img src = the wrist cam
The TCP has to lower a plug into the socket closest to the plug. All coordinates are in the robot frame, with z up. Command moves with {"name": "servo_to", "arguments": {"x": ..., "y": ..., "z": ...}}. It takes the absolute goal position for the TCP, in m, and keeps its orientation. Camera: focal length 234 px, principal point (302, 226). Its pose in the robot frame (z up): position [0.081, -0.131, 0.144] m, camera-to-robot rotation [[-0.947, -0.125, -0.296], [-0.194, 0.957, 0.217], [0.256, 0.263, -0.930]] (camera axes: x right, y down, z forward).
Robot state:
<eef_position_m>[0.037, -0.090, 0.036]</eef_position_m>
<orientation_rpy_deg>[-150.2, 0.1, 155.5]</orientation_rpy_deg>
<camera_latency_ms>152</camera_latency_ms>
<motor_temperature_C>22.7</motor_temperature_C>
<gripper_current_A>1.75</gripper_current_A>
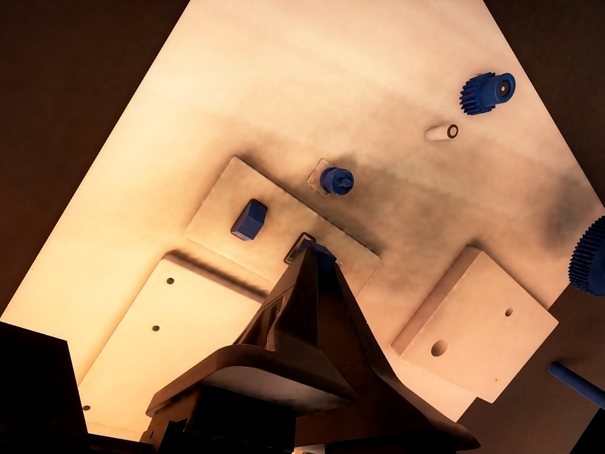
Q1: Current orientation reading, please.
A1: [-150.2, 0.1, 155.5]

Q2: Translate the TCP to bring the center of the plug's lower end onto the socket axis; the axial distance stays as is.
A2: {"name": "servo_to", "arguments": {"x": 0.037, "y": -0.089, "z": 0.036}}

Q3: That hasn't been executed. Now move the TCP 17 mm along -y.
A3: {"name": "servo_to", "arguments": {"x": 0.037, "y": -0.107, "z": 0.036}}
